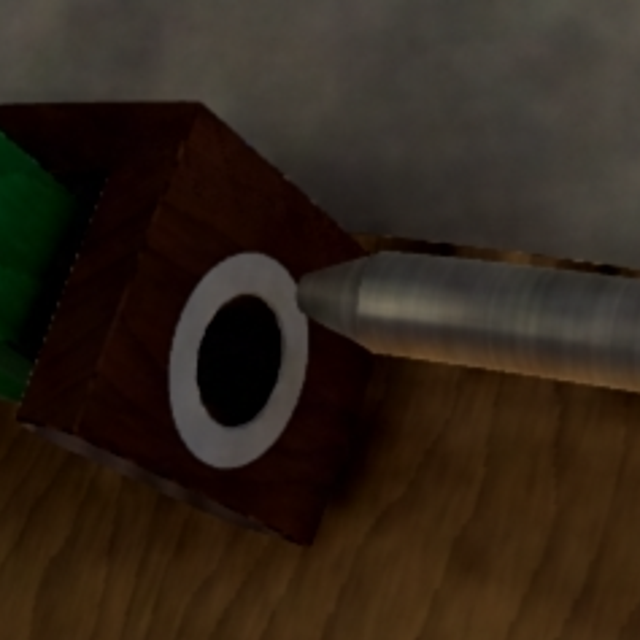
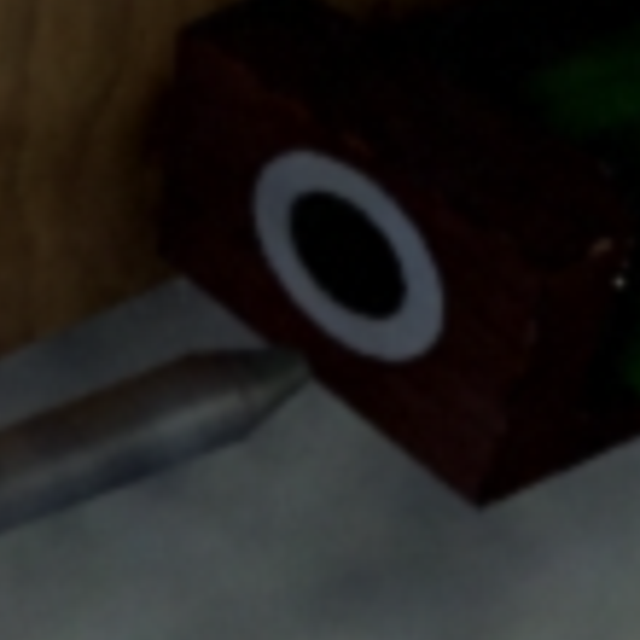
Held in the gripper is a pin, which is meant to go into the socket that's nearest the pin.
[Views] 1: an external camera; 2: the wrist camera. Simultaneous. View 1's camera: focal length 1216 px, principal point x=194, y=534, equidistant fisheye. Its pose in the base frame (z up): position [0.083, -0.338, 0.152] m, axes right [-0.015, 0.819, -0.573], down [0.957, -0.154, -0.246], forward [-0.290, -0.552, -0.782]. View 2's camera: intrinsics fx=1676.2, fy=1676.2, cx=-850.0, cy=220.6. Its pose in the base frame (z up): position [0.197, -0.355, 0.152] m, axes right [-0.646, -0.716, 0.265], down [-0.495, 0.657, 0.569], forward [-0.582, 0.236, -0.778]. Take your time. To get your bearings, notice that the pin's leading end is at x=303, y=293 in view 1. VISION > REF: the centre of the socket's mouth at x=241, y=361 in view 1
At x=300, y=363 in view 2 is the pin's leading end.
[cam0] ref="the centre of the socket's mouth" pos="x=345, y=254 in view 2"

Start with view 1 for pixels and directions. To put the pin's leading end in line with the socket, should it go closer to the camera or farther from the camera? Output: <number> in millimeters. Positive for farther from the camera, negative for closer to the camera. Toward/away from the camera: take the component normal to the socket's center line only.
2.5
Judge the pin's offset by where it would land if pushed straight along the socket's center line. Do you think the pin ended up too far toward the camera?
Yes
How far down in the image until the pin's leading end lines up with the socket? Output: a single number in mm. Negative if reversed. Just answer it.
7.2
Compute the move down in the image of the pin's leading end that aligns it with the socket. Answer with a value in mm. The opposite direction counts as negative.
7.2
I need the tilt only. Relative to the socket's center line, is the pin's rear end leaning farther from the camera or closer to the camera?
Farther
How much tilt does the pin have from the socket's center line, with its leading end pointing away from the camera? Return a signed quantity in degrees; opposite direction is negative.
-6
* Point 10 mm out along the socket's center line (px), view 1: x=326, y=377
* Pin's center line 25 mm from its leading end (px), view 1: x=568, y=325
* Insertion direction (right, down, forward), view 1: [-0.75, -0.23, 0.61]
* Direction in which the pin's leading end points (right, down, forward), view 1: [-0.83, -0.19, 0.53]
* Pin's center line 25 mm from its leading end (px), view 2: x=38, y=465
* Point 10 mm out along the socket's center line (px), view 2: x=247, y=298
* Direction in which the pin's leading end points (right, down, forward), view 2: [0.91, -0.40, -0.12]
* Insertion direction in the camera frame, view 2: [0.91, -0.41, 0.00]
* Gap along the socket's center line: 7.8 mm
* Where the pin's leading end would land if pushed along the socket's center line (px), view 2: x=376, y=329
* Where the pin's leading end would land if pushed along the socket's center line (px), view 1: x=236, y=284
